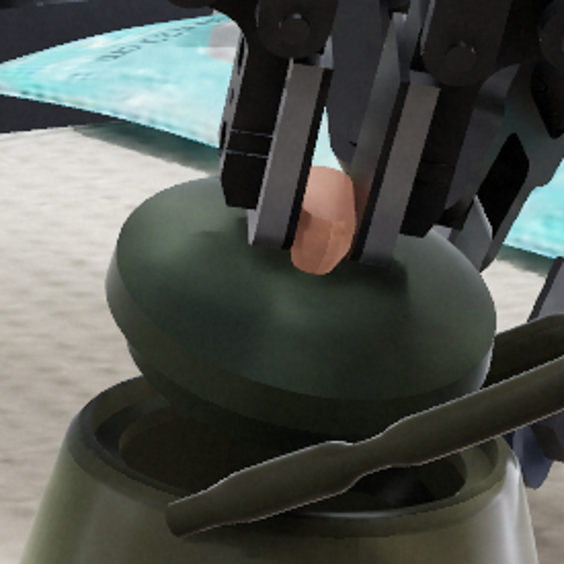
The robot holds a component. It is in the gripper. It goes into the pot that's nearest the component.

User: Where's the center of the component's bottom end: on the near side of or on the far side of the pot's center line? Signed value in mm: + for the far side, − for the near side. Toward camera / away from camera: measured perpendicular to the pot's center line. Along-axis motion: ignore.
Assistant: 3.6
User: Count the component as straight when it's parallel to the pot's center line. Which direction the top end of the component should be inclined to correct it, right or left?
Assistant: It should be inclined to the left.
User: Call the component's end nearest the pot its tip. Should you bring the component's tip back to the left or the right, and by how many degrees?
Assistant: The right, 8°
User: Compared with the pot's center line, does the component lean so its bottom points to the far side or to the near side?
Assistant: Far side
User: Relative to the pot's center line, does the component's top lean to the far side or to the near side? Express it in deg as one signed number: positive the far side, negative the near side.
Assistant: -14
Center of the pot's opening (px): (295, 436)
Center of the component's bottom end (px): (288, 356)
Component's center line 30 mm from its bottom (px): (326, 209)
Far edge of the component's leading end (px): (301, 267)
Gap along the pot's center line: 12.9 mm
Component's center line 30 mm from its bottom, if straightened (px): (302, 187)
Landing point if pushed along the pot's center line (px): (282, 427)
